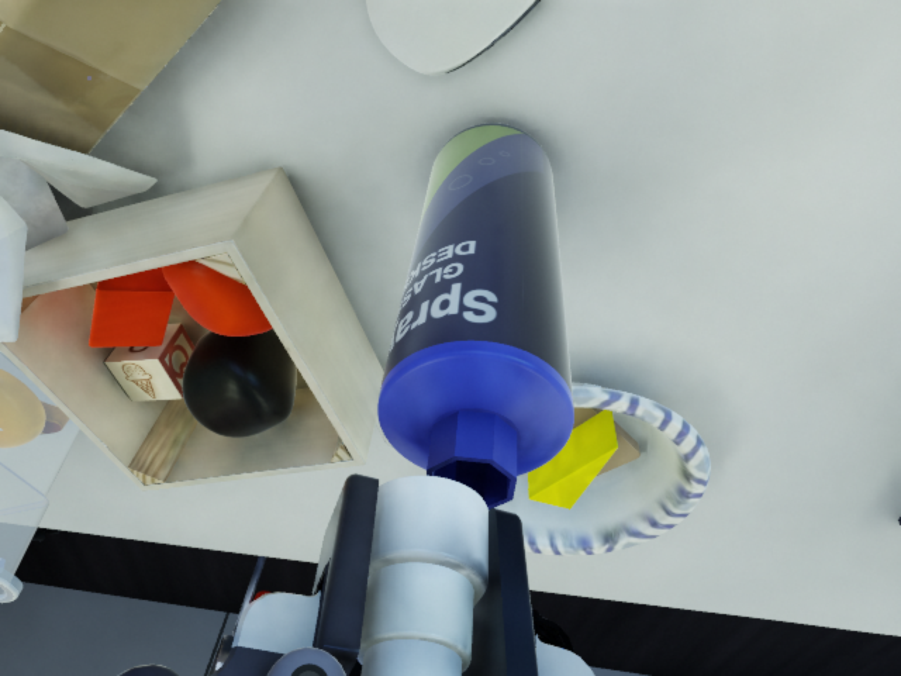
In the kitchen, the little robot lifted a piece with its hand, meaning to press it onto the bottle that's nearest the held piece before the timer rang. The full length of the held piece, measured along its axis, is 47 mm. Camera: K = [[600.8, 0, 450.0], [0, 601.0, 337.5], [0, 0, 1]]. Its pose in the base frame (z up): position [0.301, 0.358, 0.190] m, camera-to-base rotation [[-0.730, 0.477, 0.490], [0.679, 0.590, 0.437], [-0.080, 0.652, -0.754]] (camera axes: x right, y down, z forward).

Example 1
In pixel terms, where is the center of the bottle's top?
[470, 485]
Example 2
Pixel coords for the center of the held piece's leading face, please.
[426, 512]
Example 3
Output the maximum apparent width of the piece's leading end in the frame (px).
125
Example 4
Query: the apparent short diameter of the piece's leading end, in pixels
71
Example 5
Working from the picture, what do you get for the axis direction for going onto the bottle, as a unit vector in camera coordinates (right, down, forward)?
[0.08, -0.65, 0.75]
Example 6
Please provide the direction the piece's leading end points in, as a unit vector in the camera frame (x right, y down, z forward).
[0.04, -0.65, 0.76]
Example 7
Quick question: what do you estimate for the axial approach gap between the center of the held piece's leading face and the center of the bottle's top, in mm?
10
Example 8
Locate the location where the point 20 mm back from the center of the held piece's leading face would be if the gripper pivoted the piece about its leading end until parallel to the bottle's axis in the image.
[415, 601]
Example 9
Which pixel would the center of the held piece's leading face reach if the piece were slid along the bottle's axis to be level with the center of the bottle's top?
[431, 476]
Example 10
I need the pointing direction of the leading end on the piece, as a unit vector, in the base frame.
[0.03, -0.02, -1.00]
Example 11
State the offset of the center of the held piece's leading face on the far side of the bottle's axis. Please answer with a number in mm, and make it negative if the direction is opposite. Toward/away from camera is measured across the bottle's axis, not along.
-2
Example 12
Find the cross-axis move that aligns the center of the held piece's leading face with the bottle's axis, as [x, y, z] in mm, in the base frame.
[-5.1, 8.2, 0.0]
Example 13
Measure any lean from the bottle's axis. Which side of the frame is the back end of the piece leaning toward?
Right
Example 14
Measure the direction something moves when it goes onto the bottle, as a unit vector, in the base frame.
[0.00, 0.00, -1.00]
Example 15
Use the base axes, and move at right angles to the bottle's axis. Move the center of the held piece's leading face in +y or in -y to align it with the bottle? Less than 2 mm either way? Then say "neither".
+y
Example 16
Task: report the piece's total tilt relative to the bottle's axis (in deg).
2
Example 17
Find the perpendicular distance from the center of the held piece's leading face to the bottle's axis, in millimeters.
10
